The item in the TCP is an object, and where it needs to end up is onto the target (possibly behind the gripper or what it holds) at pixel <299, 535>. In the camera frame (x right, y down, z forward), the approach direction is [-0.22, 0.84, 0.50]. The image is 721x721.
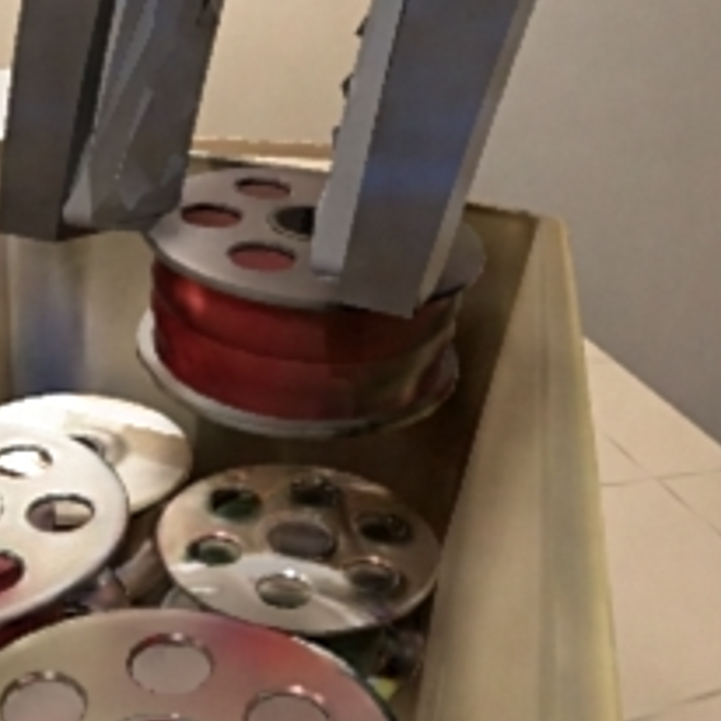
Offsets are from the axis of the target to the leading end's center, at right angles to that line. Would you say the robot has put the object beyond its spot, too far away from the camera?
Yes
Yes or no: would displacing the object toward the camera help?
Yes
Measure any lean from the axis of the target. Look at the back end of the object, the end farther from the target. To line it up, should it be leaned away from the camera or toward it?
Away
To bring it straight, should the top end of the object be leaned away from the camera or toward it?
Lean it 6 degrees away from the camera.
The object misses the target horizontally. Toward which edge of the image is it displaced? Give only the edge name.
left
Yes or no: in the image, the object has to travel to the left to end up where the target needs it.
No
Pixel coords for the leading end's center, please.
(297, 347)
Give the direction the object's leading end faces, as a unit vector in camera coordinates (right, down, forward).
[-0.24, 0.77, 0.59]
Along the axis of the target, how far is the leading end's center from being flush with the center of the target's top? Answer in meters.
0.018 m
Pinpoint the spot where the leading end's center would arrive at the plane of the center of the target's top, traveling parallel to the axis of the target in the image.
(280, 527)
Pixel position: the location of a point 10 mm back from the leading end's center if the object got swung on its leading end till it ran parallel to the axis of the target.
(312, 230)
